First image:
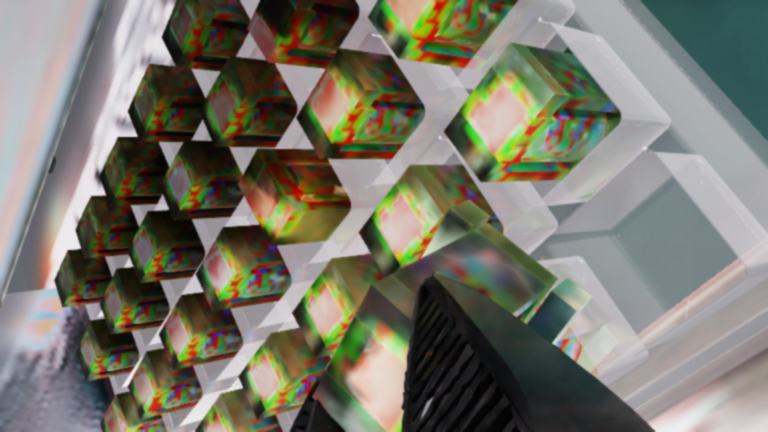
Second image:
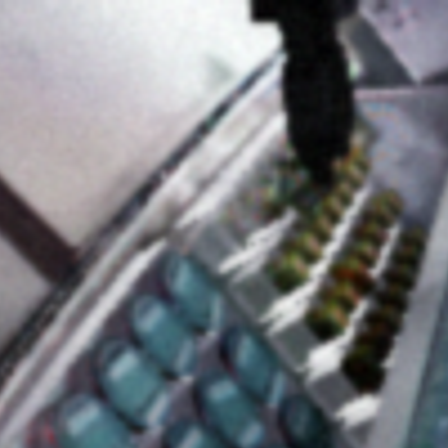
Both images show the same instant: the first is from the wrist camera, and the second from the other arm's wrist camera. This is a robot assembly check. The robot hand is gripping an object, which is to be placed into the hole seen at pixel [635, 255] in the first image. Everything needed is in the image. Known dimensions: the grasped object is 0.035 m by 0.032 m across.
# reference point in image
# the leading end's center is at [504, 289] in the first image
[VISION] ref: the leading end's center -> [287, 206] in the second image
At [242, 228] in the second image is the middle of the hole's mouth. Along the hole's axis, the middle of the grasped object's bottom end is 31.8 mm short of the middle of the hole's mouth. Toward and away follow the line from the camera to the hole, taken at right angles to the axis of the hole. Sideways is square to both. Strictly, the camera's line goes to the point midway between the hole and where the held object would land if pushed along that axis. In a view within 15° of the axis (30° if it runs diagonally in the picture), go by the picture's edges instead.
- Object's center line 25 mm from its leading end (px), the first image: [451, 327]
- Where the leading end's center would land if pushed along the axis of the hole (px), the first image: [576, 275]
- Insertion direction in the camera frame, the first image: [0.73, -0.05, 0.69]

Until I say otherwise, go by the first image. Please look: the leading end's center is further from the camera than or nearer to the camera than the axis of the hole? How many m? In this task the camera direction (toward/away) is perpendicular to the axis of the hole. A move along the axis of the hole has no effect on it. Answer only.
0.0181 m further

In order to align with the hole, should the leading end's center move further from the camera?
No
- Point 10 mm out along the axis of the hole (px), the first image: [615, 259]
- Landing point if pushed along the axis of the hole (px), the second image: [252, 226]

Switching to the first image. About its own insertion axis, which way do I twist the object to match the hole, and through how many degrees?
Clockwise, through 12 degrees.
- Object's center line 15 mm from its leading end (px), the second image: [300, 194]

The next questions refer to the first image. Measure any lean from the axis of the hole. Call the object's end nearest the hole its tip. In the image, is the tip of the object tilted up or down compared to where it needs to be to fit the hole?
up

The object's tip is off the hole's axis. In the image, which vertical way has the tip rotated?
Up
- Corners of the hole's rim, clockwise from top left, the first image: [540, 238], [645, 142], [754, 275], [625, 364]
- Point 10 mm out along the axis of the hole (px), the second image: [253, 222]
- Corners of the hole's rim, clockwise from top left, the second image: [231, 199], [265, 239], [252, 258], [217, 216]

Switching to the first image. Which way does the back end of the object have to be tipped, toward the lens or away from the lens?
Away from the lens
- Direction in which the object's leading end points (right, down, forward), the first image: [0.58, -0.24, 0.77]

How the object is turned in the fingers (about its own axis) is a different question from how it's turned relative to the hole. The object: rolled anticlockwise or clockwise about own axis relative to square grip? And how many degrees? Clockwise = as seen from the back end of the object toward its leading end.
14° anticlockwise
